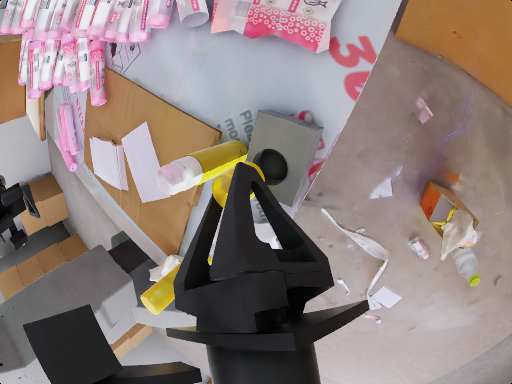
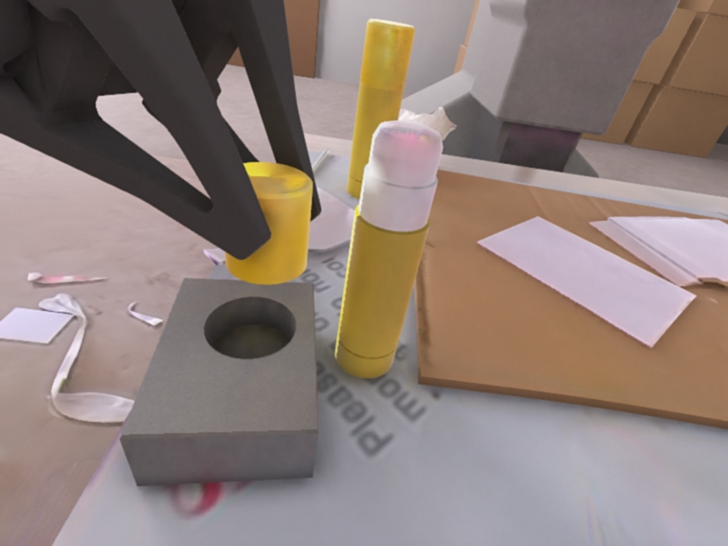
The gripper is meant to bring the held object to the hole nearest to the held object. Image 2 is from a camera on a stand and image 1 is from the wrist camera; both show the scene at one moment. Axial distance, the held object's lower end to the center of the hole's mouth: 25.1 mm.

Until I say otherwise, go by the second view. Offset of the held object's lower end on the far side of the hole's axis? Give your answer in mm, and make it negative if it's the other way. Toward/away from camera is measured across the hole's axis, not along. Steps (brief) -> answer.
The second view: leading end at x=267, y=261, hole at x=251, y=325
The first view: leading end at x=248, y=178, hole at x=269, y=167
Let g be the gap along the axis, d the offset away from the second view's camera, and s the offset to the right in the second view
s ≈ 5.4 mm
In the second view it looks 20.5 mm out along the axis: 0.72 g + 0.69 d - 0.02 s = 20.5
In the first view it looks -1.5 mm across the axis (down is positive): 0.69 d - 0.72 s = -1.5
Solving: g = 25.3 mm, d = 3.5 mm
Answer: +3.5

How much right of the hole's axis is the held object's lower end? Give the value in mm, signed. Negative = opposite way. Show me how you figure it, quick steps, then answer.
Leading end at x=267, y=261, hole at x=251, y=325
Gap along the axis ≈ 25.1 mm
Pushed straight in, it lands at x=266, y=318
Its miss has a component of 15.5 px right
Scale that way ≈ 2.88 px/mm
Offset = 15.5 / 2.88 = 5.4 mm
Answer: +5.4

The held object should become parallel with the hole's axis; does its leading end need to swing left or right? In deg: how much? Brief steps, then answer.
Leading end at x=267, y=261
20 mm back along its center line: x=267, y=205
If it were straight, that would be at x=267, y=206
The difference has a component of 0.5 px right
At about 3.44 px/mm, that's 0.5 / 3.44 = 0.1 mm
Its tail end leans asin(0.1 / 20) = 0° that way
Answer: 0°
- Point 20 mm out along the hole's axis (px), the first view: x=259, y=174
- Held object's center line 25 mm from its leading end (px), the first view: x=230, y=190
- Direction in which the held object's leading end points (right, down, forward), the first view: [0.45, -0.37, 0.81]
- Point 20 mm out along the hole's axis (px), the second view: x=250, y=280
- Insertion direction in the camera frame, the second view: [-0.14, 0.80, 0.58]
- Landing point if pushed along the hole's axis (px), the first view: x=263, y=169

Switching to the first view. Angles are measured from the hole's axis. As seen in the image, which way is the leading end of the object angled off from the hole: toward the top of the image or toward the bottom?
top

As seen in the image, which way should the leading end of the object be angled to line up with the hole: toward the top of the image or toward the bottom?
bottom
